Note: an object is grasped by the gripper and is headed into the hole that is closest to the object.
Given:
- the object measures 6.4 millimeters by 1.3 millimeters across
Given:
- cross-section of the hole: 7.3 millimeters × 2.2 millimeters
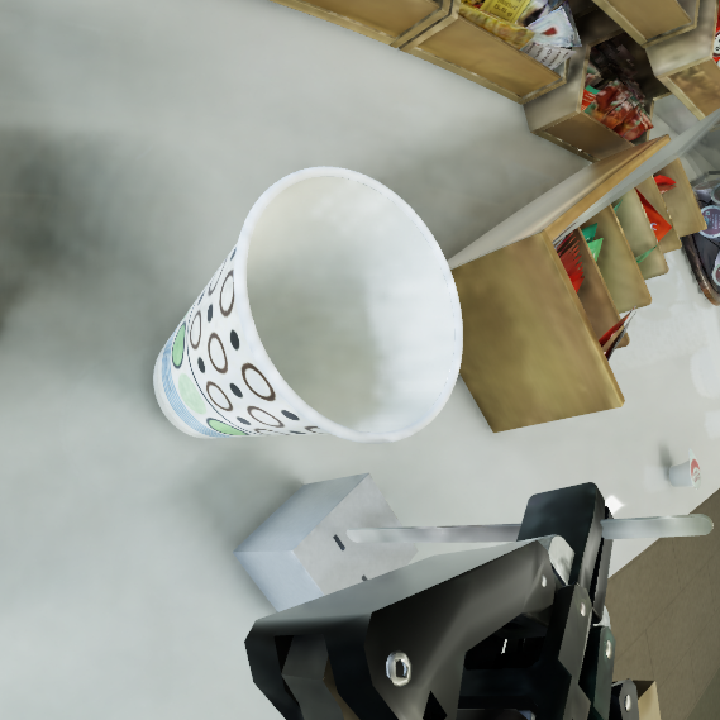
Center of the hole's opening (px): x=339, y=542
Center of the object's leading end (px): x=348, y=535
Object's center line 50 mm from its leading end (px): x=442, y=534
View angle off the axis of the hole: 36.6°
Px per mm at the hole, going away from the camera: 2.0
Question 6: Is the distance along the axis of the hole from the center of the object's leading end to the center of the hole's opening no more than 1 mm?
No
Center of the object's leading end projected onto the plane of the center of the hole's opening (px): x=339, y=535
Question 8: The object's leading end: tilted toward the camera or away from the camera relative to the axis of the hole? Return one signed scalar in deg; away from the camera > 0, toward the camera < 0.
-0.9
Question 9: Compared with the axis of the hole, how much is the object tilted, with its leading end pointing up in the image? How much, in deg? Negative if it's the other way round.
2.2
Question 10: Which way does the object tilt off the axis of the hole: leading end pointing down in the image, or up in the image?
Up
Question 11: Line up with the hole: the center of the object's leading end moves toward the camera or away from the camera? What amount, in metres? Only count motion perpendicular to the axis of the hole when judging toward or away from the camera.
0.000 m
